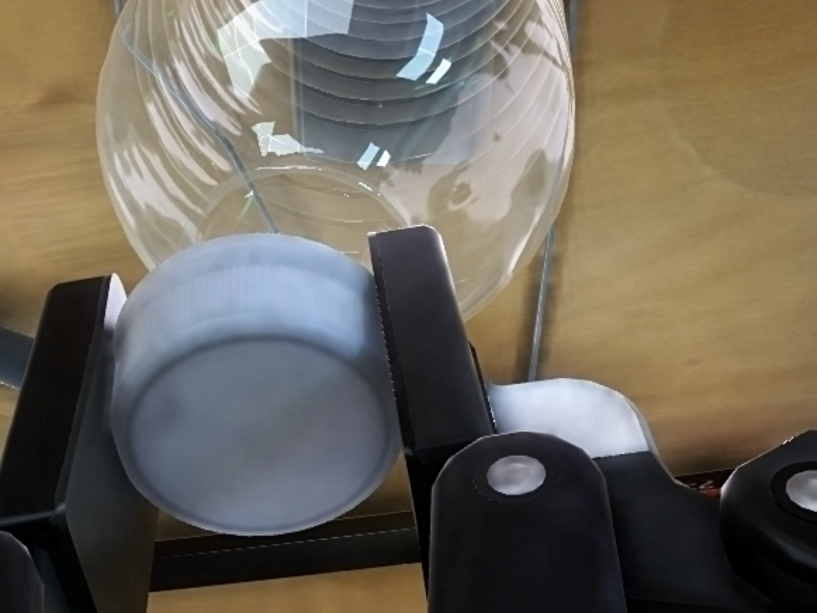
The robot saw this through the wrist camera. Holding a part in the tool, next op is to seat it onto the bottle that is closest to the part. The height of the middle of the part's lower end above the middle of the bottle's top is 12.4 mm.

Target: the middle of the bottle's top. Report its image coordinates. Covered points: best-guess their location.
[301, 285]

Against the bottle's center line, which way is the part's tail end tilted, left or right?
right

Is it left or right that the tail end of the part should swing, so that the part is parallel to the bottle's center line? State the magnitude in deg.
9 deg left

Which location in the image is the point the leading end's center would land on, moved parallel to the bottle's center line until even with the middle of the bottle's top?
[276, 280]

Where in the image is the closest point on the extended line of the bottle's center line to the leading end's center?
[286, 357]

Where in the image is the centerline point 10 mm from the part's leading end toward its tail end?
[260, 421]

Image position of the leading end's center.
[259, 352]

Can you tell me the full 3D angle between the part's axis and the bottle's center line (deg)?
9
